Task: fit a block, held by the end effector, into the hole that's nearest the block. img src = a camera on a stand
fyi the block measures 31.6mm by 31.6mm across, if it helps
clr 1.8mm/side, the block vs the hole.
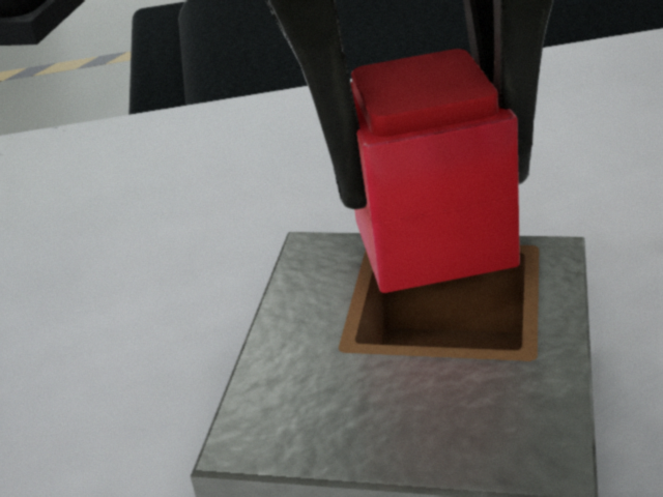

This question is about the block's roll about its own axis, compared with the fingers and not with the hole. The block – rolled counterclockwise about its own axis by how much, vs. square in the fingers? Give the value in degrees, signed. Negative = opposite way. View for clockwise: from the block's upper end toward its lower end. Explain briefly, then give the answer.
Across its lower end, its midline runs from [367, 254] to [499, 228]
Square in the fingers, that would run from [366, 251] to [501, 231]
So it's rolled about 5° counterclockwise
=> 5

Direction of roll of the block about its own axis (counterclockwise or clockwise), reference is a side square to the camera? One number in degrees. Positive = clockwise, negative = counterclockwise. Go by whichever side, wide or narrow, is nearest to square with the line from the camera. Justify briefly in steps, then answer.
Across its lower end, its midline runs from [367, 254] to [499, 228]
Square to the camera, that would run from [366, 246] to [502, 236]
So it's rolled about 12° counterclockwise
=> -12

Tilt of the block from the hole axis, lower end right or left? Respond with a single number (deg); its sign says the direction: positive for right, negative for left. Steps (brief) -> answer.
Lower end at [433, 241]
30 mm back along its center line: [424, 126]
If it were straight, that would be at [427, 125]
The difference has a component of 2.8 px left
At about 4.69 px/mm, that's 2.8 / 4.69 = 0.6 mm
Its upper end leans asin(0.6 / 30) = 1° that way, so its lower end points right
=> 1

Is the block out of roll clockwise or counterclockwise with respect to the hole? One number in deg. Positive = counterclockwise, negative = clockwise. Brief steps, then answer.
Across its lower end, its midline runs from [367, 254] to [499, 228]
Matched to the hole, that would run from [366, 241] to [502, 241]
So it's rolled about 20° counterclockwise
=> 20

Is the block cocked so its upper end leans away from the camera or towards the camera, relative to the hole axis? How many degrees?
0°

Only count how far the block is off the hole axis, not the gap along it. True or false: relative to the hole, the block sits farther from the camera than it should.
True

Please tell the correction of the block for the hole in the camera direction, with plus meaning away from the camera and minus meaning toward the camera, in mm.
-13.1 mm

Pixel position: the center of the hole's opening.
[443, 295]

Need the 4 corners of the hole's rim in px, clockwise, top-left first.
[378, 249], [525, 252], [521, 350], [353, 343]

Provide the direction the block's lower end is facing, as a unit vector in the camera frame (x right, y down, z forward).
[0.12, 0.82, 0.56]

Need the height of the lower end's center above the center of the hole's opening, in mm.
6.0

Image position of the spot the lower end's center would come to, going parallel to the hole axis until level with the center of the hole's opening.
[434, 262]
